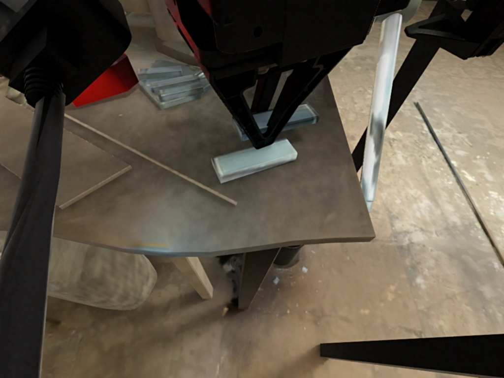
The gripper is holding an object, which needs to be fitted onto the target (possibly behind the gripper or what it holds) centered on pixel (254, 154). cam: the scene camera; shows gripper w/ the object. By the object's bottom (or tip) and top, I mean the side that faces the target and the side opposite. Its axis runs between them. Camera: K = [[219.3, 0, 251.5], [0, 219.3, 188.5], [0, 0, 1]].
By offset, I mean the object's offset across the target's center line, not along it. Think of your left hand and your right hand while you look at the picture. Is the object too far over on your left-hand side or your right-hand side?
It's too far over on the right-hand side.

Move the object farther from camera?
No

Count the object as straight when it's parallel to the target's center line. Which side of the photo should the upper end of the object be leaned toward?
The left.

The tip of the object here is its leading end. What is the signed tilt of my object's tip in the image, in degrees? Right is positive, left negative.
-4°
